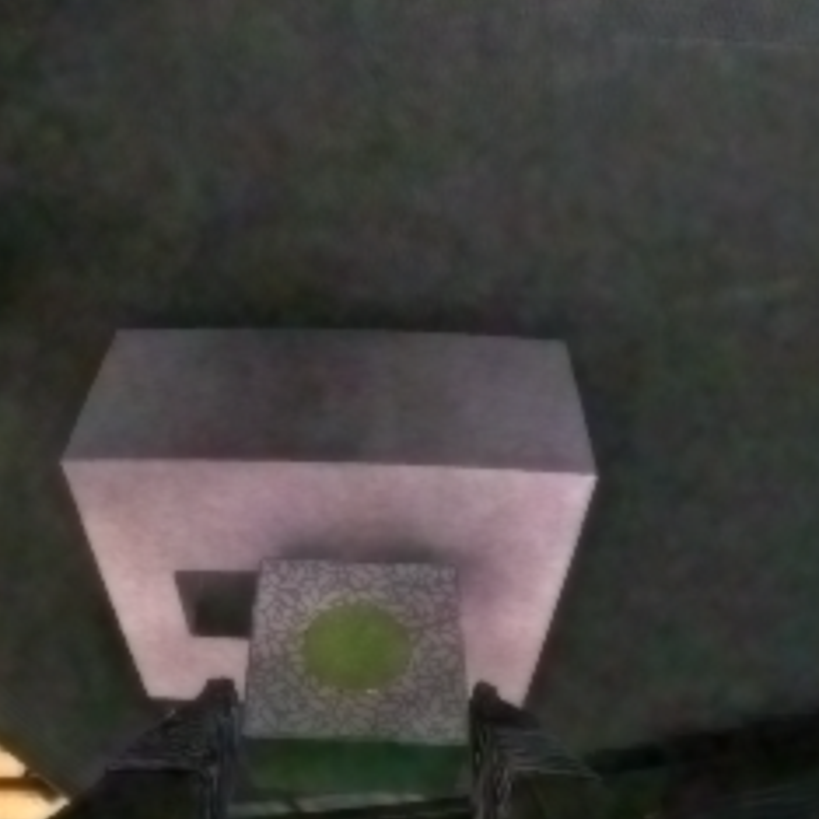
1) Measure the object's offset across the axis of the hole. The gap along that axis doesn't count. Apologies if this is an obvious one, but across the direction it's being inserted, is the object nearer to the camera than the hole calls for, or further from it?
nearer
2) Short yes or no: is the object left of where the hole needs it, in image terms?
No
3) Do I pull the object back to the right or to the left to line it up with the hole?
left
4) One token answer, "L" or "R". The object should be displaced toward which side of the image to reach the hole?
L
